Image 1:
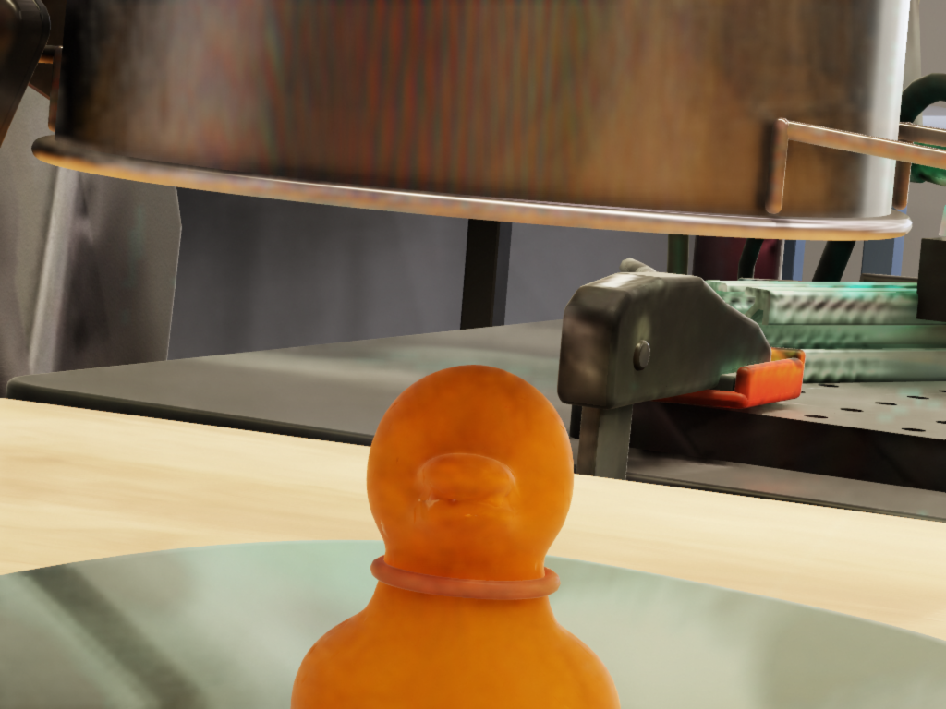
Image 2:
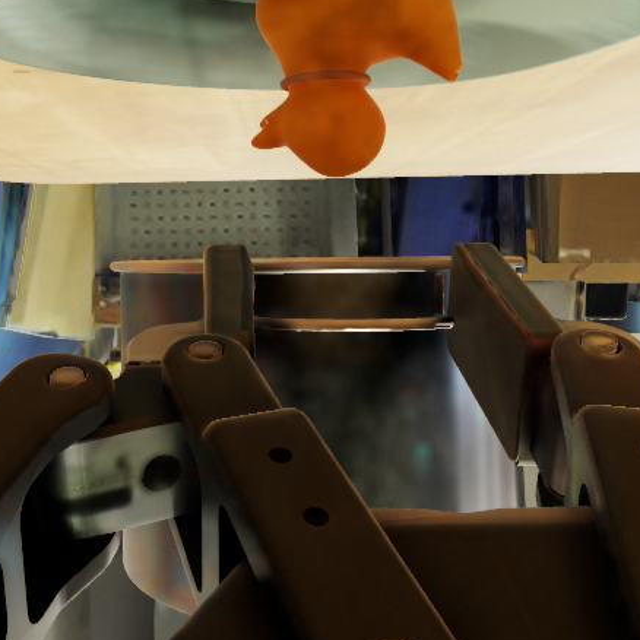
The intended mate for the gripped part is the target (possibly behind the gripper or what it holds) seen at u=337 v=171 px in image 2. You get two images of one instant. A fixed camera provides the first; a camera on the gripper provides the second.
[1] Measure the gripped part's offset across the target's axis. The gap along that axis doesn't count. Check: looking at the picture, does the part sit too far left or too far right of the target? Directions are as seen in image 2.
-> Too far left

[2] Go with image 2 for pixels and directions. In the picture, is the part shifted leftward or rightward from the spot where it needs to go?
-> It's shifted leftward.
